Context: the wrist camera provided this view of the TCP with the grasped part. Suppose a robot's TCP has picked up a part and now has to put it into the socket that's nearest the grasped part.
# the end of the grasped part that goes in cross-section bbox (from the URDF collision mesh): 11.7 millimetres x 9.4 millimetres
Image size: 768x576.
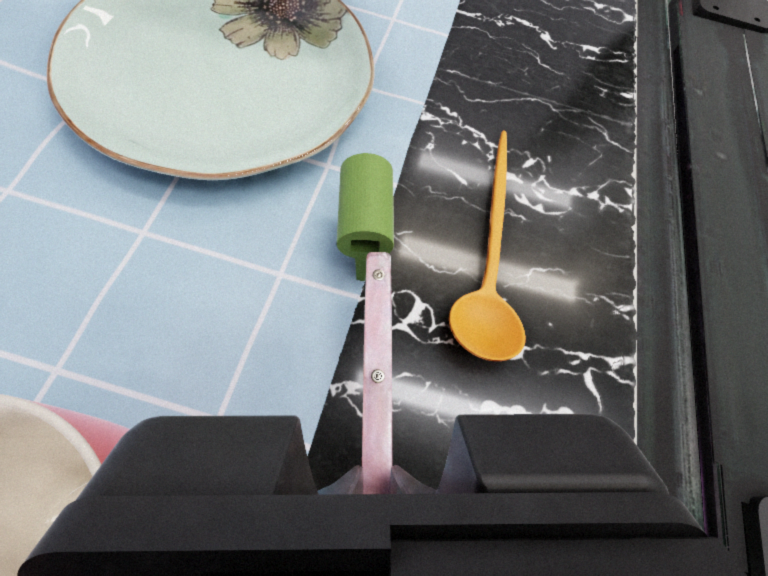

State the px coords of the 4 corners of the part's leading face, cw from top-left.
(367, 250), (390, 251), (389, 260), (366, 259)
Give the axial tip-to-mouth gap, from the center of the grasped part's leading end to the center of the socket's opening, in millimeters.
7.0
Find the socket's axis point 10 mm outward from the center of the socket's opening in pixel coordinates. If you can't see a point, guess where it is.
(364, 264)
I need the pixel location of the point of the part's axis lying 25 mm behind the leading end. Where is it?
(378, 304)
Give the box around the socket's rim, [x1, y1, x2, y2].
[350, 239, 380, 252]
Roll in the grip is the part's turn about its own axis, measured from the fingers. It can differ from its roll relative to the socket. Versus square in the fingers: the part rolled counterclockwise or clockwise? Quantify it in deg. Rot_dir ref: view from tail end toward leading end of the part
2.1° clockwise
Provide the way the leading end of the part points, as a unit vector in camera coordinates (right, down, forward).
[0.00, -0.91, 0.41]
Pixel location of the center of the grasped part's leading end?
(378, 255)
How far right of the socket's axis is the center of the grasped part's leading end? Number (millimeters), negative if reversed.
6.4
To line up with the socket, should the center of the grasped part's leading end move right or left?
left
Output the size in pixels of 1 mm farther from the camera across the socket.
1.0
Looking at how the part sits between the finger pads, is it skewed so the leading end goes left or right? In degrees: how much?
0.3° right
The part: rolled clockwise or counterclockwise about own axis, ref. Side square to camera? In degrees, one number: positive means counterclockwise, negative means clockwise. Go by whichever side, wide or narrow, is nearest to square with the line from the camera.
-2.2
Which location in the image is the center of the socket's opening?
(365, 246)
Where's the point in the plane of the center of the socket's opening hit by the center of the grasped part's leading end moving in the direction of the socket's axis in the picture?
(378, 242)
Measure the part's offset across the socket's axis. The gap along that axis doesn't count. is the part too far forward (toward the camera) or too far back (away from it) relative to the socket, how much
too far forward, 3.6 mm
